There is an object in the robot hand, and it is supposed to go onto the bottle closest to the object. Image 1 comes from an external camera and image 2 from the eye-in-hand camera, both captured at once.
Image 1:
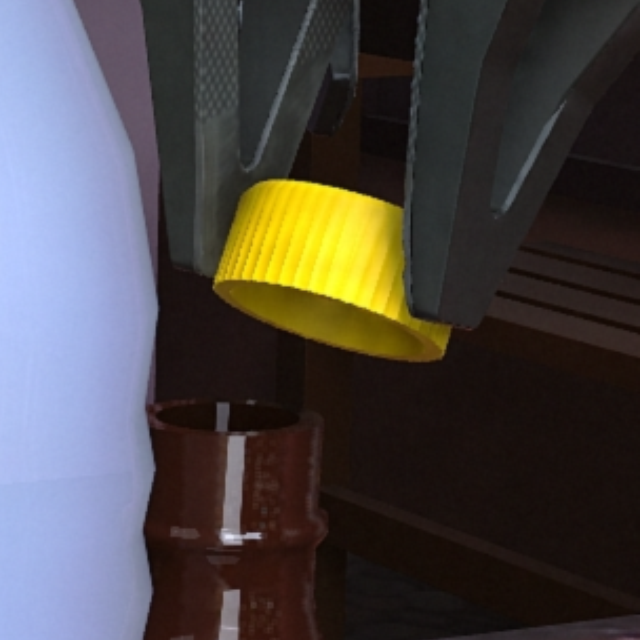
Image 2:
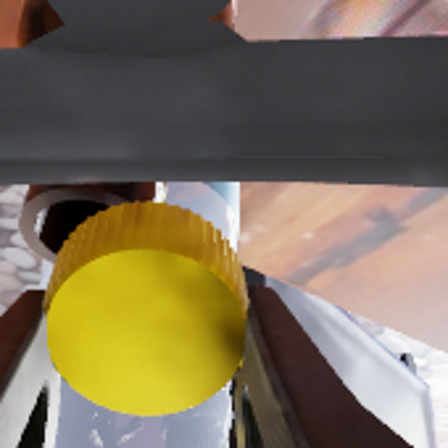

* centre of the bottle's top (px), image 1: (227, 417)
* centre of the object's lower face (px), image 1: (327, 321)
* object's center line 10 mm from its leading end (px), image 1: (350, 249)
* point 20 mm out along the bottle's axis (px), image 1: (231, 266)
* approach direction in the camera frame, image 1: [-0.01, 0.98, 0.21]
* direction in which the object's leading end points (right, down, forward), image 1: [-0.30, 0.94, -0.13]
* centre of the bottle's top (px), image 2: (87, 234)
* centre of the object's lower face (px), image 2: (146, 288)
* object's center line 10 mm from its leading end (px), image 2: (145, 322)
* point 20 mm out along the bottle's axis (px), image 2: (68, 329)
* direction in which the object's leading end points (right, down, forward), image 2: [0.09, -0.46, 0.89]
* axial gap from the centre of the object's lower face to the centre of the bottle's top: 13.5 mm
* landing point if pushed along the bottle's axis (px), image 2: (154, 224)
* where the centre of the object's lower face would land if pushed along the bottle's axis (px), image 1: (324, 422)
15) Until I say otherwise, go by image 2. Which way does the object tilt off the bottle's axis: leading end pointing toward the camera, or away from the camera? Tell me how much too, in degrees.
26.0° away
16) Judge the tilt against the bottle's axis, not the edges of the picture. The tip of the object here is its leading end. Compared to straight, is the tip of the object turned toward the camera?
No
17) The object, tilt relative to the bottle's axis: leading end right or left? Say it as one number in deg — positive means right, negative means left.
-0.6
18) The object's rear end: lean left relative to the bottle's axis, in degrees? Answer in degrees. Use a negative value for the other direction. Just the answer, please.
-0.6
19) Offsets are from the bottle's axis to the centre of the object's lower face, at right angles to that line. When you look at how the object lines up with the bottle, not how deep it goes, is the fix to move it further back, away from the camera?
Yes
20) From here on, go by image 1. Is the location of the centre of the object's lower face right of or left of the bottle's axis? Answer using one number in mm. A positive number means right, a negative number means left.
+12.7
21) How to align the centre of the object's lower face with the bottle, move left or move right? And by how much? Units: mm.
12.7 mm left
